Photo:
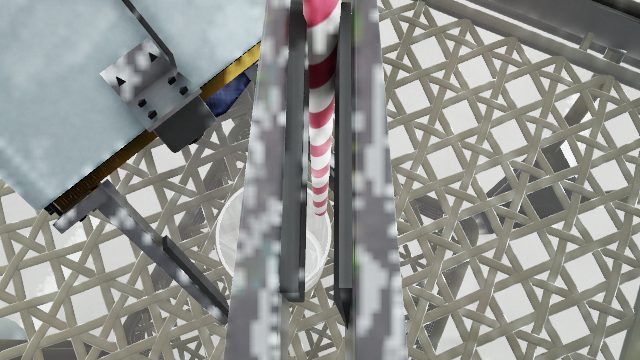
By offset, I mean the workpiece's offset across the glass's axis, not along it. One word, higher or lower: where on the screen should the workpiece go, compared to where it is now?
lower

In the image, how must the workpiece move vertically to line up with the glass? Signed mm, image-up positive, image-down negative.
-10.7 mm

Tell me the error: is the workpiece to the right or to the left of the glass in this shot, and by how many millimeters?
To the right, 23.2 millimeters
